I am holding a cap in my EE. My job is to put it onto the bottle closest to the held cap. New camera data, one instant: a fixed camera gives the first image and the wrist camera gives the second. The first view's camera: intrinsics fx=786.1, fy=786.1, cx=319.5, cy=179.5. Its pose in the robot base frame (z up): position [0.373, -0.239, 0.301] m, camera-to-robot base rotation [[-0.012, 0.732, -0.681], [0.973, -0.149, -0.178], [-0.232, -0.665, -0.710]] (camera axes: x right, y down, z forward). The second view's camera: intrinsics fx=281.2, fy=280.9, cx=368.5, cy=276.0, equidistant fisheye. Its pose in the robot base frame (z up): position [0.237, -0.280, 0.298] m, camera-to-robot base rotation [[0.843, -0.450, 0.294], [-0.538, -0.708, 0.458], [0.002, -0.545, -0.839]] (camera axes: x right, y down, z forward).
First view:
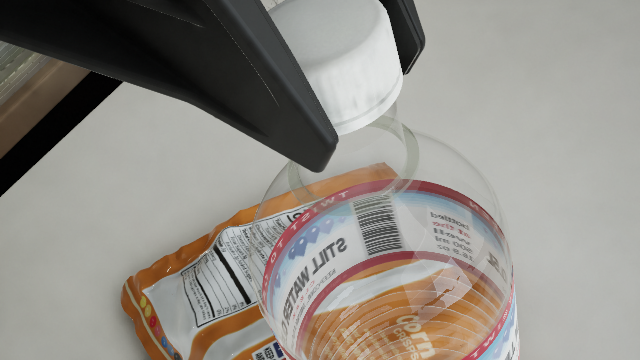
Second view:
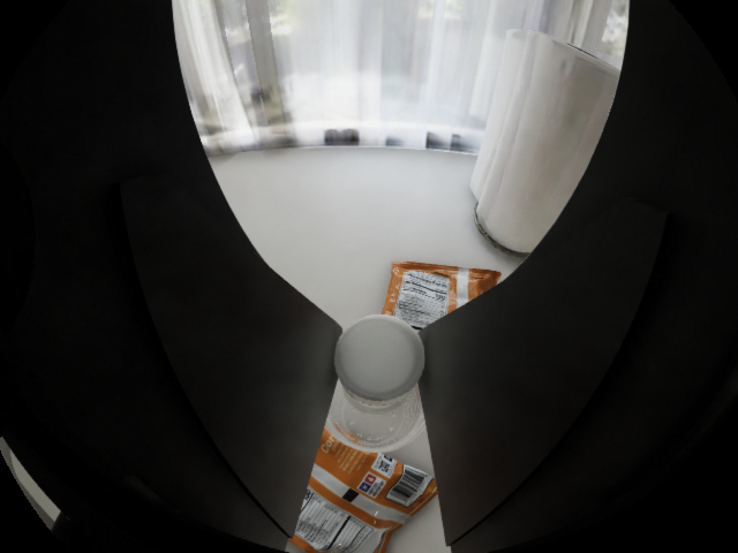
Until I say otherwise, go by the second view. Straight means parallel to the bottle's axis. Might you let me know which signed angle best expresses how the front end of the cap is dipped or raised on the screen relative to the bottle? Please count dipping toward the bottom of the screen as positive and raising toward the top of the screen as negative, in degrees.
-2°
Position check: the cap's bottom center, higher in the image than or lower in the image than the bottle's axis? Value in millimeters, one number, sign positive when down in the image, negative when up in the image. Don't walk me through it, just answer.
-0.6
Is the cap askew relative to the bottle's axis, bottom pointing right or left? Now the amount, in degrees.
1 degree right
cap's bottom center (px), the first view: (332,88)
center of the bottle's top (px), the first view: (351,159)
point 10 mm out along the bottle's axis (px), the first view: (341,126)
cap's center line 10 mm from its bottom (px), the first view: (319,48)
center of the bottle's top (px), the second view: (376,380)
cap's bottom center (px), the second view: (378,366)
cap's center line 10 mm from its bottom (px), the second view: (379,359)
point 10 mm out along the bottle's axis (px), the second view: (377,374)
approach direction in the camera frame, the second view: [0.00, 0.54, 0.84]
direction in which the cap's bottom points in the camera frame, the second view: [0.01, 0.52, 0.85]
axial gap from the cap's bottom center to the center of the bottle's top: 20.9 mm
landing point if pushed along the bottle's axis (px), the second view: (377,378)
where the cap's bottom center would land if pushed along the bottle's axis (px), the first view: (353,160)
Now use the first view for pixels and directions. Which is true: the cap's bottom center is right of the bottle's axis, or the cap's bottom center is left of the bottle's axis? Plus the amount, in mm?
0.3 mm right
